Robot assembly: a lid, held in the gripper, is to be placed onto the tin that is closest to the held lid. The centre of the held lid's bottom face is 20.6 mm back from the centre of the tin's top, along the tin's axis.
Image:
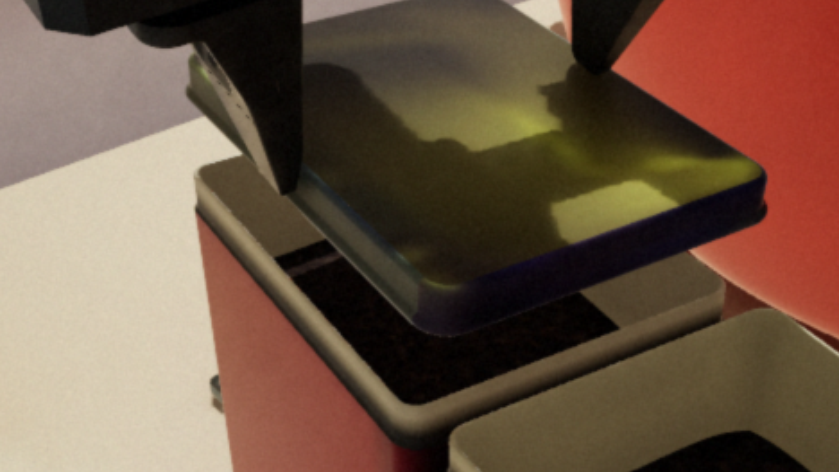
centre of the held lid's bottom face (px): (459, 149)
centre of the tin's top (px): (442, 223)
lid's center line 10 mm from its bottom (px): (460, 113)
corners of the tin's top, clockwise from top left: (184, 167), (467, 89), (739, 288), (405, 417)
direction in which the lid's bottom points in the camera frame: [-0.03, 0.78, 0.62]
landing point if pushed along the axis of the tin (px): (459, 221)
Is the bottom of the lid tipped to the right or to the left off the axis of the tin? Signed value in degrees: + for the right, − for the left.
-1.9
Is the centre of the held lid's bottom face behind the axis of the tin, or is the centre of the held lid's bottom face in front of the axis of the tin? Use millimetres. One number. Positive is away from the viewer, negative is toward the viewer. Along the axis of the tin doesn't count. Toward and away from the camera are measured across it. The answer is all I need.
1.1
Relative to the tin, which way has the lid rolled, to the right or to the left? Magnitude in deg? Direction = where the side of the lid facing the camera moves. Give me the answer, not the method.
right, 1.8°
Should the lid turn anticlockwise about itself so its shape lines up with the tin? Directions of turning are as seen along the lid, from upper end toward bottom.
no
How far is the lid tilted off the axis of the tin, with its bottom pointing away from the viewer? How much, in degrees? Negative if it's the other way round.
1.1
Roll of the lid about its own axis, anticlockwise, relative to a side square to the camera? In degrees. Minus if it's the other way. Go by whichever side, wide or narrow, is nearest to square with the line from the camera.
34.0
